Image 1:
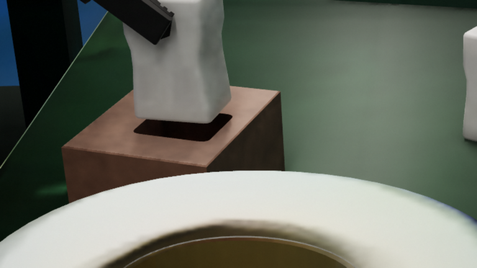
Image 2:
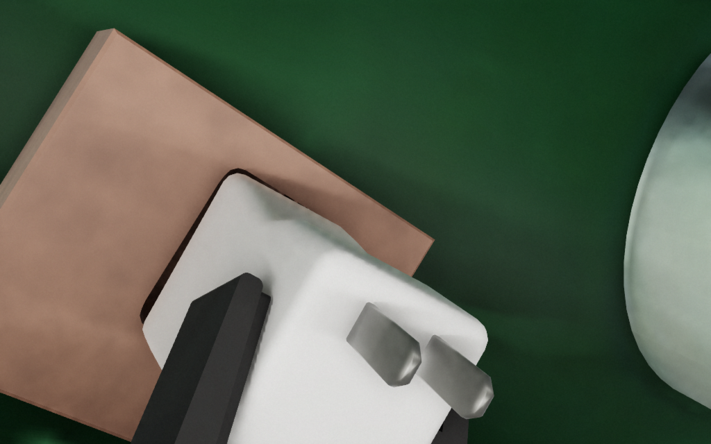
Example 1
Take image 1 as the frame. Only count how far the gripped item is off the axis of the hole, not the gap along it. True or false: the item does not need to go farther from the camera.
True
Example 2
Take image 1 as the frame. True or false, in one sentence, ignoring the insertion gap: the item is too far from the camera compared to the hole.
True, it is too far from the camera.
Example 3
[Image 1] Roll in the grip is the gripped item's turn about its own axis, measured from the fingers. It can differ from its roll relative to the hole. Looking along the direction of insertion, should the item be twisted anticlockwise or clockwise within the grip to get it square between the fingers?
clockwise
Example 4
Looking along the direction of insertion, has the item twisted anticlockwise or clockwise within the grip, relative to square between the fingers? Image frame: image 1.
anticlockwise
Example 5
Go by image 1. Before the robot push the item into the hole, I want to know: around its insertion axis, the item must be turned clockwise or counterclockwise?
Clockwise
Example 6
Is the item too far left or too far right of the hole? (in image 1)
right
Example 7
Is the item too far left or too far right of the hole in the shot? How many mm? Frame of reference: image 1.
Right, 1.0 mm
